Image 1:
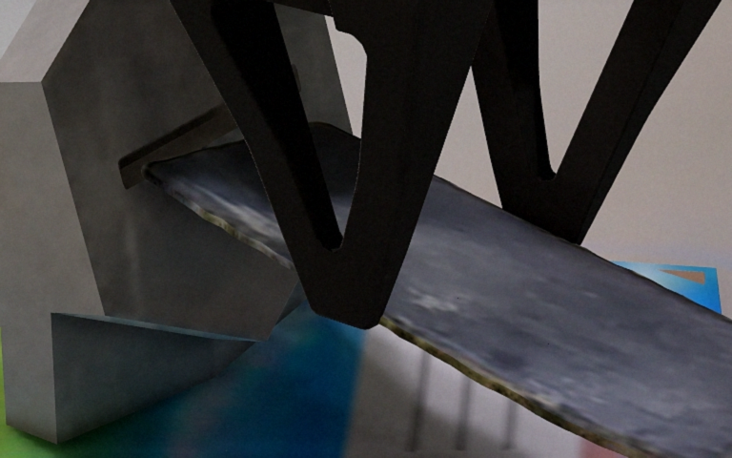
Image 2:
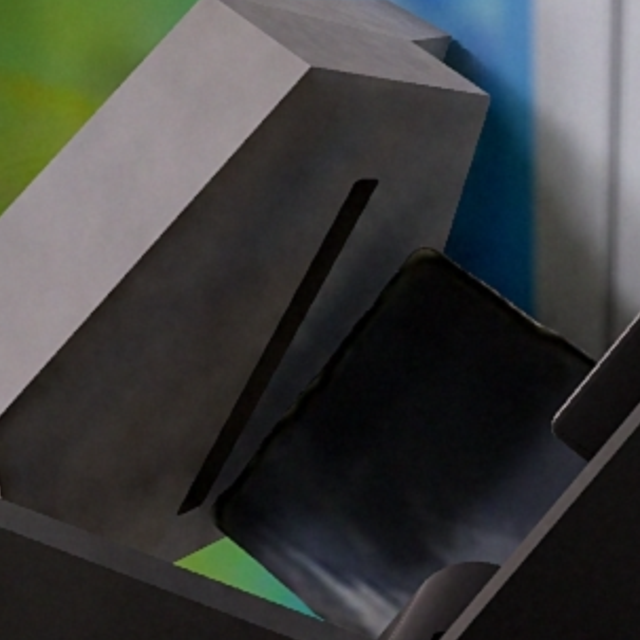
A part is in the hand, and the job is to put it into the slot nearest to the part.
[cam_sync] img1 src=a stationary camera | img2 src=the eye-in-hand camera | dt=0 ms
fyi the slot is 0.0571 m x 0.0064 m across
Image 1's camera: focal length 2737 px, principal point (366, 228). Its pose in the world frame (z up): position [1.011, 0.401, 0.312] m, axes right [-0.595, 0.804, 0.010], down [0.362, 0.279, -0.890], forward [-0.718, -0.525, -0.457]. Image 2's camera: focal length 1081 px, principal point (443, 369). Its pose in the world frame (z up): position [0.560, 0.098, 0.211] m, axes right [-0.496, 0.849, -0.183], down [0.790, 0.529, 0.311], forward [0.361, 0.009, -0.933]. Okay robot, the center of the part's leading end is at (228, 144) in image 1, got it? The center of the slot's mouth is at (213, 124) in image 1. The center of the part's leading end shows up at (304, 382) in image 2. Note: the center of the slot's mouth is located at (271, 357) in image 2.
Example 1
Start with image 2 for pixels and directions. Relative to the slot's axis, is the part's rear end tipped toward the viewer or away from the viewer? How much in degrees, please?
away, 21.3 degrees

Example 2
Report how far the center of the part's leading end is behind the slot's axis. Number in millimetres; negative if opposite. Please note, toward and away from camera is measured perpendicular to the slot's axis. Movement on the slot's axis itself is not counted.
+4.1

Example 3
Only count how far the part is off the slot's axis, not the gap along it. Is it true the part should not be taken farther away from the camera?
Yes

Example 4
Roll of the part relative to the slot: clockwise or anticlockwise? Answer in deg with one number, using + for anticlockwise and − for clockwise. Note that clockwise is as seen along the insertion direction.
-8.9

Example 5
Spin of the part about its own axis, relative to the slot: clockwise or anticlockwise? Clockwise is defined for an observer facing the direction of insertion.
clockwise

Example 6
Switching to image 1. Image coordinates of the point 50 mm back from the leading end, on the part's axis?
(409, 240)

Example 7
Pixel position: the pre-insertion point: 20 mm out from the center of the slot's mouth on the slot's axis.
(287, 124)

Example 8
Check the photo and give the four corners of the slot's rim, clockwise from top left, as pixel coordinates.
(116, 160), (295, 62), (302, 91), (124, 190)

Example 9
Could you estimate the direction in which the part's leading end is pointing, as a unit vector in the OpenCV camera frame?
[-0.72, -0.38, 0.57]

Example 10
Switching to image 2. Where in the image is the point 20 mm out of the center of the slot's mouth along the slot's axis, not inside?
(381, 447)

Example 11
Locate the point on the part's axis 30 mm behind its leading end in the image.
(474, 507)

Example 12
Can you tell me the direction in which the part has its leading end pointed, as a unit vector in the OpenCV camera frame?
[-0.79, -0.60, -0.12]

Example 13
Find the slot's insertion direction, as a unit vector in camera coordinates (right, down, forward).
[-0.76, -0.59, 0.25]

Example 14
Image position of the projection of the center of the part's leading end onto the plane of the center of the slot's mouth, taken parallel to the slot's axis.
(281, 363)

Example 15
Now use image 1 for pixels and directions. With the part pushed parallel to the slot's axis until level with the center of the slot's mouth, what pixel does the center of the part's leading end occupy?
(211, 144)
